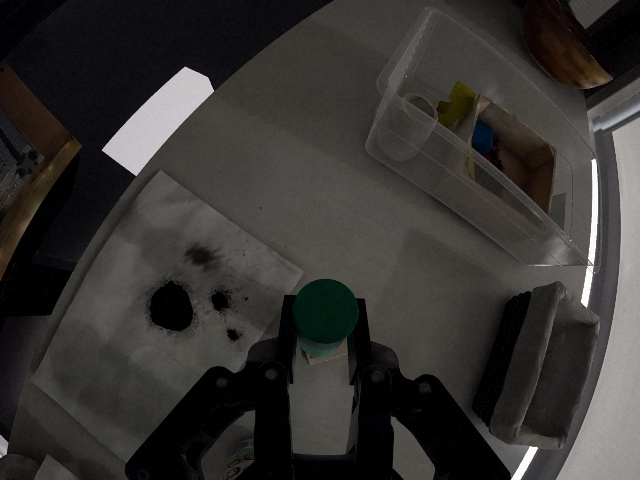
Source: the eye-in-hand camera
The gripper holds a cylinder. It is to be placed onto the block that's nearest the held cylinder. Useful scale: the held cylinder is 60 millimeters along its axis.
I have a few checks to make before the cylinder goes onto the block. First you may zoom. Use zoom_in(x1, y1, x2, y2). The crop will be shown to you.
zoom_in(220, 270, 370, 420)
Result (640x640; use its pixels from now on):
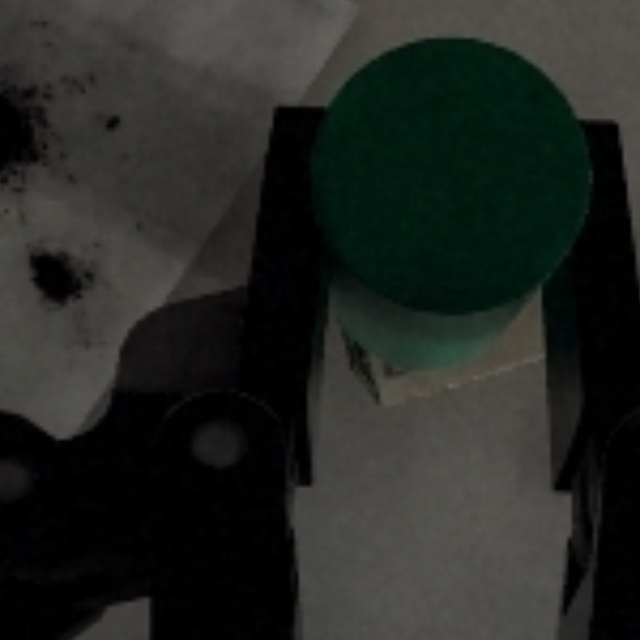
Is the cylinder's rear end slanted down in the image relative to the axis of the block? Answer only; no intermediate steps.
no
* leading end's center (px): [424, 273]
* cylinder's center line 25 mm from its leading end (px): [434, 242]
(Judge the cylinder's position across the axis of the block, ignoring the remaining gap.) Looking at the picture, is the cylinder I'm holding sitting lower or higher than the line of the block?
higher
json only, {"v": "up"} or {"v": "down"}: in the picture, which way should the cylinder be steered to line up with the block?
{"v": "down"}
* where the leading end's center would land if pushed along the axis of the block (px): [417, 269]
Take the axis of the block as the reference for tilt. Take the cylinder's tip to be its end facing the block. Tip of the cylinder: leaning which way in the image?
Right
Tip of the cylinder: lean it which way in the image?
Left
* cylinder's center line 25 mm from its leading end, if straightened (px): [465, 295]
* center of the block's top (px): [451, 290]
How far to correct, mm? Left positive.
-5.3 mm
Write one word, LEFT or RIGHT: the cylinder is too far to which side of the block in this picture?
LEFT
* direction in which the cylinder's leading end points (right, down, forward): [-0.05, 0.46, 0.89]
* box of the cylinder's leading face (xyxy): [327, 178, 520, 370]
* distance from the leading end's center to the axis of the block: 6.3 mm
